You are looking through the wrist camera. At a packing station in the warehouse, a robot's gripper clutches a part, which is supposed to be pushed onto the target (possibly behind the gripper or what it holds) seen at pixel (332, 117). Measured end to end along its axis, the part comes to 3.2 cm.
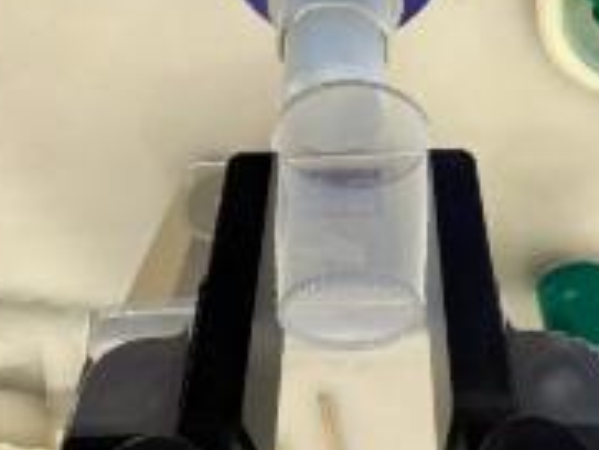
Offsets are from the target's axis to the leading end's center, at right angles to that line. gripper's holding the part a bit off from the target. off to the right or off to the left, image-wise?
to the right

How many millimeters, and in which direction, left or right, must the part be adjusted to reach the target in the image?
3.3 mm, left

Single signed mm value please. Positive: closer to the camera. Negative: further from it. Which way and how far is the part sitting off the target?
-2.7

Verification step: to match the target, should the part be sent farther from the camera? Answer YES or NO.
NO
